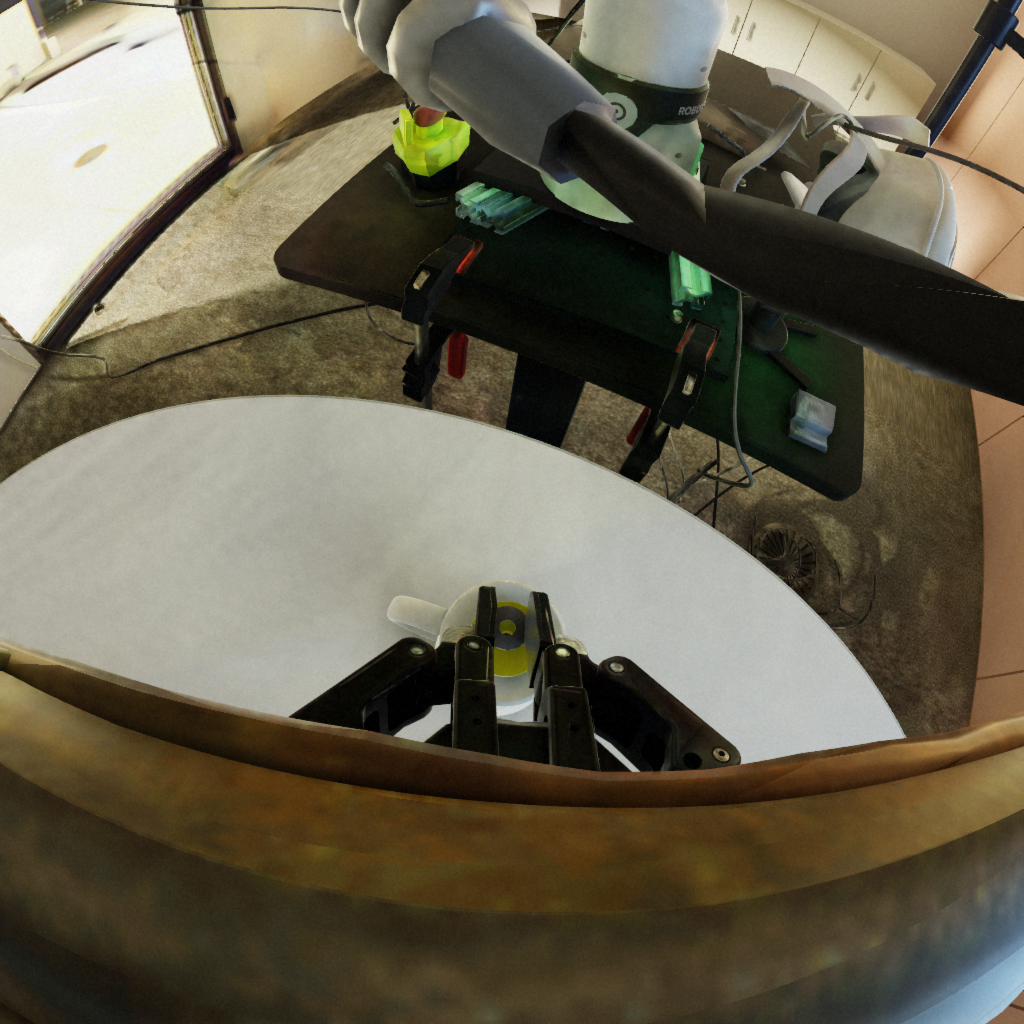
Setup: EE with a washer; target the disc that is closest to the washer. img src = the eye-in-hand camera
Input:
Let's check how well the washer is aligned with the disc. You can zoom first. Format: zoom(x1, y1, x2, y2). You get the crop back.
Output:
zoom(430, 560, 570, 700)
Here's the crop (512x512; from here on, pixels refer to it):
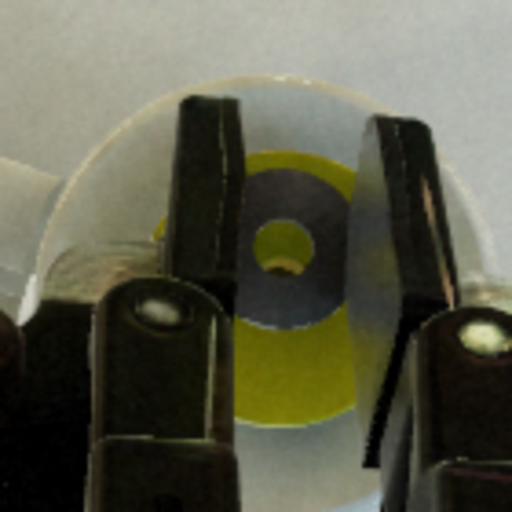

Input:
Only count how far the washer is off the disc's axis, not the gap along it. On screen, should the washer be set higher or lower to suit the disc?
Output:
lower

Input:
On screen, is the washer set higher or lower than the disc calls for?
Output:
higher

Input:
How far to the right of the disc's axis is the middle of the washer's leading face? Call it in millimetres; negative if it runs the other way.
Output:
-1.9

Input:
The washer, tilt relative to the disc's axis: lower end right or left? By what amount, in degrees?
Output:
Unclear from this view: probably between 25° left and 22° right. A closer look or another angle would help.

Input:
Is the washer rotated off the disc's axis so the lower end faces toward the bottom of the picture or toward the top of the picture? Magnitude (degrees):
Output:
Unclear from this view: probably between 27° up and 19° down. A closer look or another angle would help.
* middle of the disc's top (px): [283, 286]
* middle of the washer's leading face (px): [281, 250]
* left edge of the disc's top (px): [142, 284]
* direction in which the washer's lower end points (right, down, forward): [-0.12, 0.40, 0.91]

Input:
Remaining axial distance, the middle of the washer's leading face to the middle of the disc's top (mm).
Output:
Can't tell exactly when looking along the axis: probably 20 to 45 mm. A side view would settle it.
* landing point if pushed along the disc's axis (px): [268, 273]
